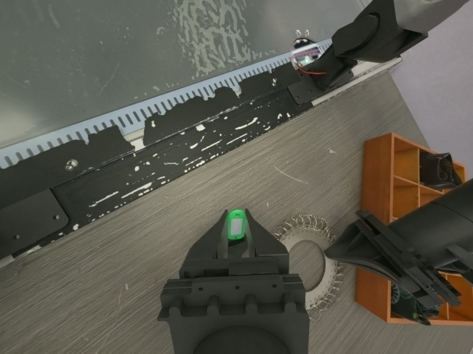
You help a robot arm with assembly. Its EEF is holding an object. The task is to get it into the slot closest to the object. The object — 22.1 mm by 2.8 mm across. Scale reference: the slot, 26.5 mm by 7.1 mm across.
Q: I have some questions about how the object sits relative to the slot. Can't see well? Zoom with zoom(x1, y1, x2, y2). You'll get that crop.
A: zoom(190, 190, 290, 290)
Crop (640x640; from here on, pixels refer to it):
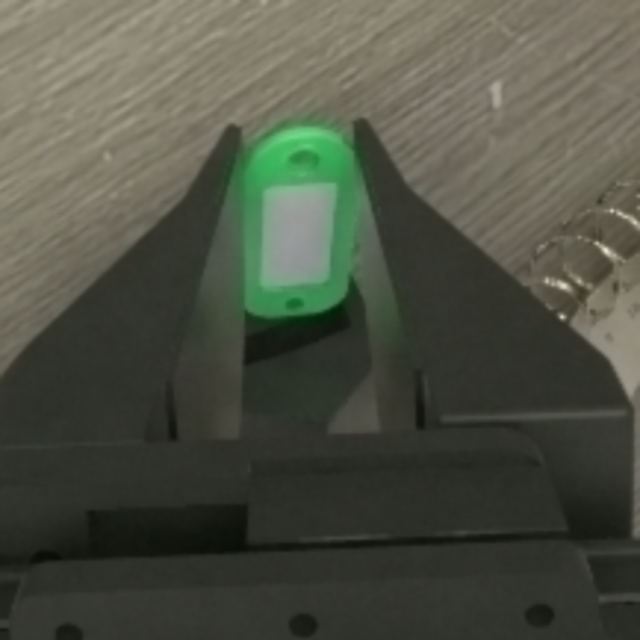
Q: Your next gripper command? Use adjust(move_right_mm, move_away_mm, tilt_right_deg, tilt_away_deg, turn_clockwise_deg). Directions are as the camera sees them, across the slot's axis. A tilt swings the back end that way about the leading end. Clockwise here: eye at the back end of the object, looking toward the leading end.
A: adjust(-0.7, 3.0, -5, 0, -12)
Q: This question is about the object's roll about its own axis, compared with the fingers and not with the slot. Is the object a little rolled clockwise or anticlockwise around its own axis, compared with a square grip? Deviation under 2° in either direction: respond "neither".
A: anticlockwise
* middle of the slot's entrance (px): (291, 335)
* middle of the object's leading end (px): (292, 311)
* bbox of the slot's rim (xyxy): [229, 303, 350, 367]
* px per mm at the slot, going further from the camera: 4.1
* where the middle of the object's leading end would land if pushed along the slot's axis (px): (295, 347)
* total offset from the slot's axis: 0.3 cm
